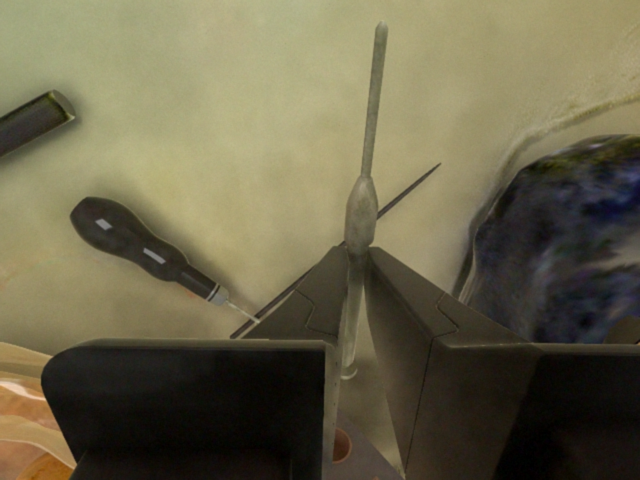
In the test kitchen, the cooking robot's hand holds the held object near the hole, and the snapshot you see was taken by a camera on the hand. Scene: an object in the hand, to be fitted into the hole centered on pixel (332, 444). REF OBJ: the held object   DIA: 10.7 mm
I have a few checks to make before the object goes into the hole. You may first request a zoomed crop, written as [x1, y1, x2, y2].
[210, 240, 450, 480]
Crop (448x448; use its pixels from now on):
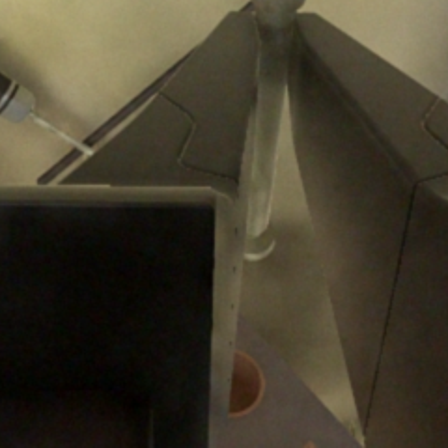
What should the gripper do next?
Tilt the object's back end 15.6° away from the camera, pivoting on its leading end. Shift the object 1 mm left and 13 mm towards the camera. Then push it straight in.
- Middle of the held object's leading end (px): (249, 241)
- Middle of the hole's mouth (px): (228, 381)
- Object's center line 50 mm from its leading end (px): (267, 87)
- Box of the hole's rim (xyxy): [195, 351, 260, 413]
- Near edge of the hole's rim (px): (224, 412)
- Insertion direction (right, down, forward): [-0.05, 0.90, 0.43]
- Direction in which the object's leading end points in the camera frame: [-0.01, 0.76, 0.65]
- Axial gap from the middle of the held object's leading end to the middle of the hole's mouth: 28 mm
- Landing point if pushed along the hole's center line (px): (240, 331)
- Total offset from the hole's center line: 13 mm
